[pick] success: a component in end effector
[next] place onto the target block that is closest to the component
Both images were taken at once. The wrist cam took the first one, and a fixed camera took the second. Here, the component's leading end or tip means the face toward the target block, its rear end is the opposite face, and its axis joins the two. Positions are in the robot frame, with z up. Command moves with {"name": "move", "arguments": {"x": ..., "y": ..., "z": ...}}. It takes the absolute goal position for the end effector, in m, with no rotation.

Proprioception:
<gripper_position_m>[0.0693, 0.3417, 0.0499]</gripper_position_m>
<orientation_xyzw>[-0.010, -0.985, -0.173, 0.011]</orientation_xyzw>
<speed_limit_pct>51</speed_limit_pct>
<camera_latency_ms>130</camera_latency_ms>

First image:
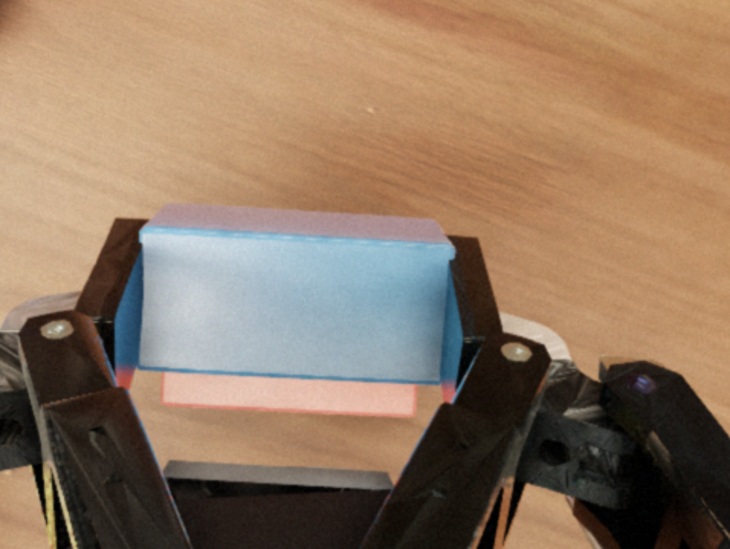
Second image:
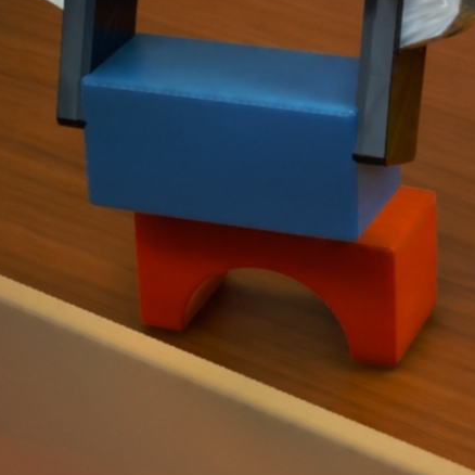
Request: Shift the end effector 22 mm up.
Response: {"name": "move", "arguments": {"x": 0.0693, "y": 0.3417, "z": 0.0719}}

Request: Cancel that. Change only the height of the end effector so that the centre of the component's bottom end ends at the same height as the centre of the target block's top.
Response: {"name": "move", "arguments": {"x": 0.0693, "y": 0.3417, "z": 0.0396}}
